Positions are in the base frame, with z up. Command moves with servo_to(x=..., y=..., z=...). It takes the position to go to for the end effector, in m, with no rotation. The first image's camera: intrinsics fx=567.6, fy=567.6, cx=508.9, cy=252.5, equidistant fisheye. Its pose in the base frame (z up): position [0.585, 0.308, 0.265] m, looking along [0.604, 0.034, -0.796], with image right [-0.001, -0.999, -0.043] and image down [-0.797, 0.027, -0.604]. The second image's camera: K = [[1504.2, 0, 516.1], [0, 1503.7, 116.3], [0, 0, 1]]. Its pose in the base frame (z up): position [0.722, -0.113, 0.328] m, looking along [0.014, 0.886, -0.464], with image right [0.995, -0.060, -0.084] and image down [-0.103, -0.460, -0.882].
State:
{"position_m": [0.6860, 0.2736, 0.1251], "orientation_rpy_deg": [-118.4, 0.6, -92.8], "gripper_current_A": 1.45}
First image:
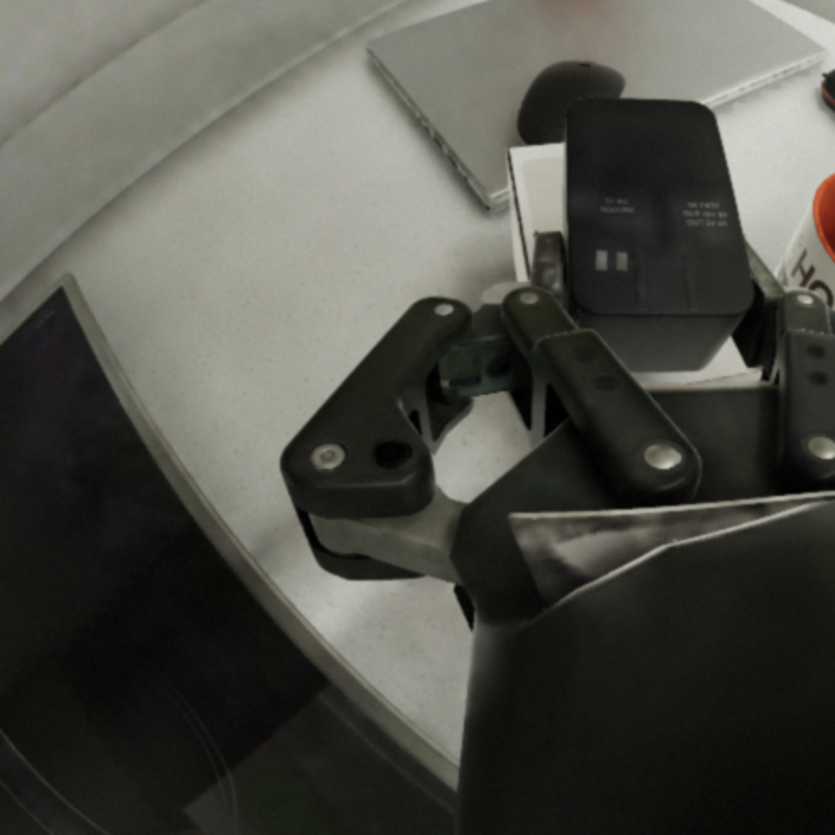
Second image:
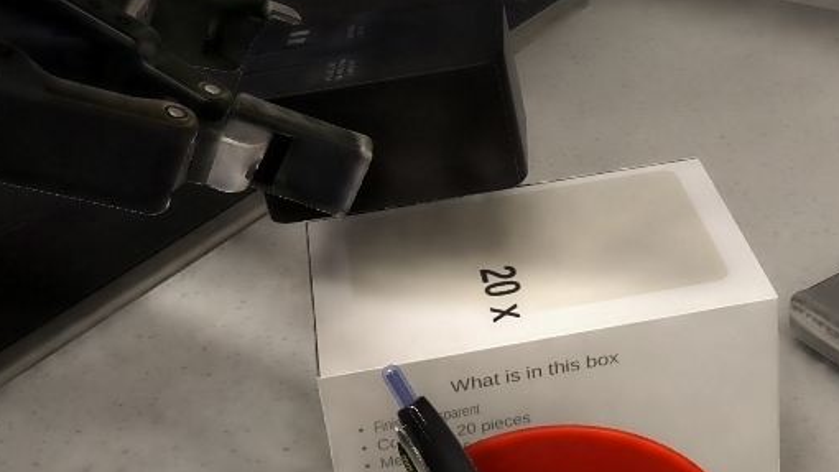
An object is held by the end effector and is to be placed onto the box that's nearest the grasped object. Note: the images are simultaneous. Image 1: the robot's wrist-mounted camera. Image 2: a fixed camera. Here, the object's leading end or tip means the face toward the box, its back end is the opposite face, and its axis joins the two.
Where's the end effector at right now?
[0.6860, 0.2736, 0.1251]
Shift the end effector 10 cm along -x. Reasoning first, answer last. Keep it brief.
Now at [0.6860, 0.2736, 0.1251]
Move by [-0.1000, 0.0000, 0.0000]
x: 0.6860 - 0.1000 = 0.5860
y: 0.2736 + 0.0000 = 0.2736
z: 0.1251 + 0.0000 = 0.1251
Final answer: servo_to(x=0.5860, y=0.2736, z=0.1251)
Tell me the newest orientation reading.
[-118.4, 0.6, -92.8]
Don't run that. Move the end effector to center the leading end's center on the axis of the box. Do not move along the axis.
servo_to(x=0.7198, y=0.2685, z=0.1251)
